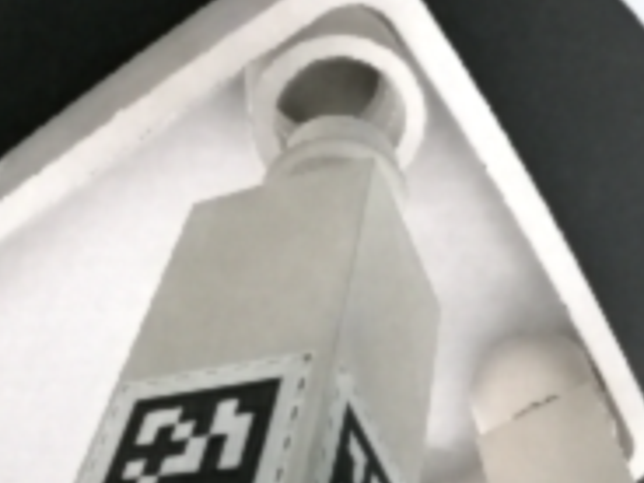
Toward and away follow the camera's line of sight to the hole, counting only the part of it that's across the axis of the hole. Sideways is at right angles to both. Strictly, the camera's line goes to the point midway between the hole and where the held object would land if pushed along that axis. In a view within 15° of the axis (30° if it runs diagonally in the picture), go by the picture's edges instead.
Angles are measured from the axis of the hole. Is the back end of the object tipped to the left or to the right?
left
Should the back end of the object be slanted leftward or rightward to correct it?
It should be slanted rightward.
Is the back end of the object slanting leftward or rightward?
It slants leftward.
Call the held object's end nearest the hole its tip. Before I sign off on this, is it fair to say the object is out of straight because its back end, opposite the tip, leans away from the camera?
Yes
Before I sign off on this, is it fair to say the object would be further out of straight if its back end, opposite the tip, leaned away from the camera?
Yes
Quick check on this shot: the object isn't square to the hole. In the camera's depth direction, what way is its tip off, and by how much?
Toward the camera, 6°
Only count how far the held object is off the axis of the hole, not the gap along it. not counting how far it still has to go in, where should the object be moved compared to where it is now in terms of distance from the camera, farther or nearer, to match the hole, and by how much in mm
nearer, 3.1 mm
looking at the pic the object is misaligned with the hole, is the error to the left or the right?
to the left
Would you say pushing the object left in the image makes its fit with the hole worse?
Yes
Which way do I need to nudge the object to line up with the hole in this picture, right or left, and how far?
Right, 1.7 mm
